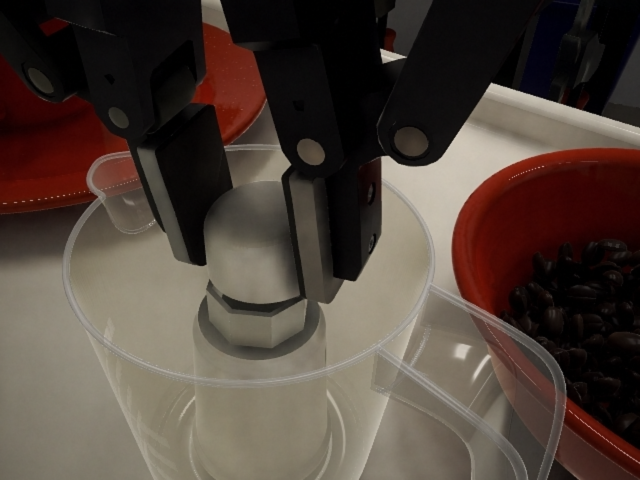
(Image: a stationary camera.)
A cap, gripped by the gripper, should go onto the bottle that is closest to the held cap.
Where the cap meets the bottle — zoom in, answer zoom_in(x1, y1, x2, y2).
zoom_in(140, 160, 340, 360)
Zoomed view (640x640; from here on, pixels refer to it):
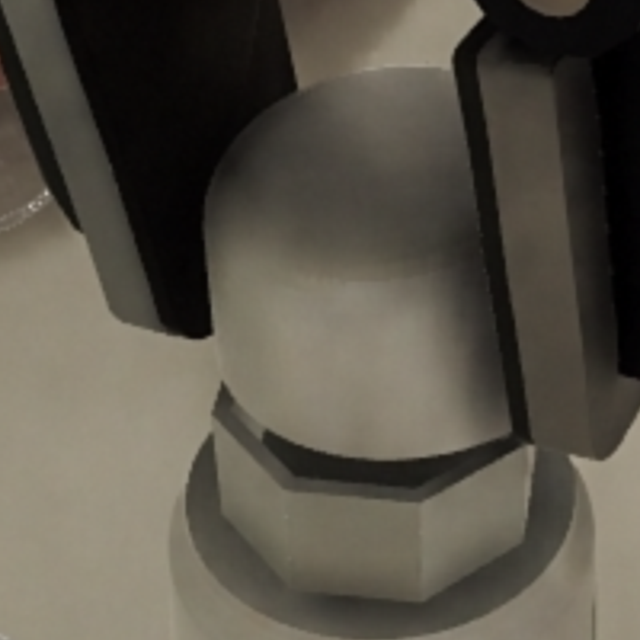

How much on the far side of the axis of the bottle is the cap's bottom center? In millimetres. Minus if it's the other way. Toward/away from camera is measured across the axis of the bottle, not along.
5.4

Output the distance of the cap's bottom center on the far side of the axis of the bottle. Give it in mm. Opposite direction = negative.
5.4

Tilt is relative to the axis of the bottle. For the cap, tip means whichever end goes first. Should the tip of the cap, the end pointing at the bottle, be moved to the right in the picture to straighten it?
No

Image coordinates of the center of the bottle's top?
(379, 382)

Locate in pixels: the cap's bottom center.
(414, 311)

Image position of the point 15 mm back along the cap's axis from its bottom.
(389, 165)

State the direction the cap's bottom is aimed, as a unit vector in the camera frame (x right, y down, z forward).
[0.07, 0.75, 0.66]

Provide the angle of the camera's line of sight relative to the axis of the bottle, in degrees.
47°

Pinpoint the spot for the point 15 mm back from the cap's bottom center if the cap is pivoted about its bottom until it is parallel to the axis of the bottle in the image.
(412, 161)

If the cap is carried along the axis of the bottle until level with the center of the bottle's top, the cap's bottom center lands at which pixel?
(414, 336)
